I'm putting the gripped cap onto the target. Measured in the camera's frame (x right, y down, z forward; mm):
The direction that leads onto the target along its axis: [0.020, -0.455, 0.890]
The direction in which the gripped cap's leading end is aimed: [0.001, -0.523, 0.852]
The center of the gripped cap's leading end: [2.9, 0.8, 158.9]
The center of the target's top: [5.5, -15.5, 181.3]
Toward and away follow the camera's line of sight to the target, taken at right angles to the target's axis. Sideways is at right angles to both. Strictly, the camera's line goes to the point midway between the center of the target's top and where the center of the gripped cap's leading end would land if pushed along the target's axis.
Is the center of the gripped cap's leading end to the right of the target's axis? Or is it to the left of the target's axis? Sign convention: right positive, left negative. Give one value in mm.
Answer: -2
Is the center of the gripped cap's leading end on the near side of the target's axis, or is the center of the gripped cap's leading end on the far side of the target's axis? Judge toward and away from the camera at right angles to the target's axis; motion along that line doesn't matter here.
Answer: Far side
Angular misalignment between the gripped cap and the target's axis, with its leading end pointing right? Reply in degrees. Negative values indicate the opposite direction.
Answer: -1
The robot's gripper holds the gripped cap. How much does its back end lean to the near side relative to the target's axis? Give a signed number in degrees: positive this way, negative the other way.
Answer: -5
